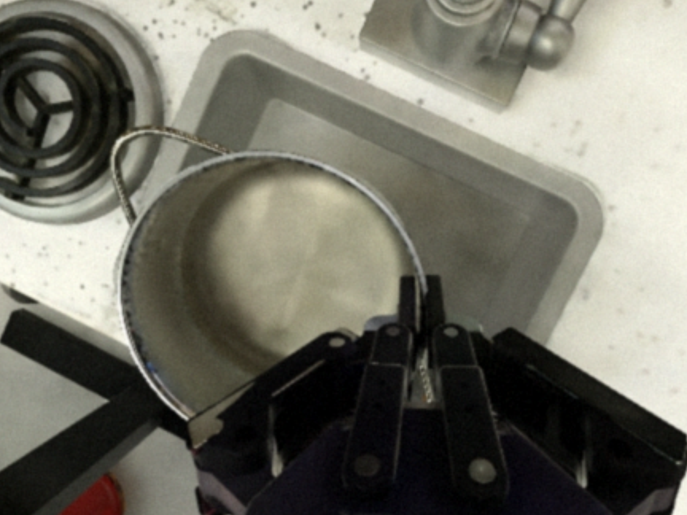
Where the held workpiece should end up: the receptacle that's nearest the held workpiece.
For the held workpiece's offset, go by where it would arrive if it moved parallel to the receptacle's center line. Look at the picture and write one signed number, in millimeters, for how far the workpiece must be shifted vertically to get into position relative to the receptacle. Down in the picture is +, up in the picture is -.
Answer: -7.9 mm
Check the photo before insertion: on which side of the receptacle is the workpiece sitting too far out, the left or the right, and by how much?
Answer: The left, 20.4 mm
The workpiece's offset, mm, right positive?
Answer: -20.4 mm
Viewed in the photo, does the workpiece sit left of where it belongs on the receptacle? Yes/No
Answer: Yes
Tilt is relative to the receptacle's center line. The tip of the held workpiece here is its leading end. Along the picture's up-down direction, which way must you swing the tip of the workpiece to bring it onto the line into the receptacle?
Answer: Downward
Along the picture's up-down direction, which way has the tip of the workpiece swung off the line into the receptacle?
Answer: Upward
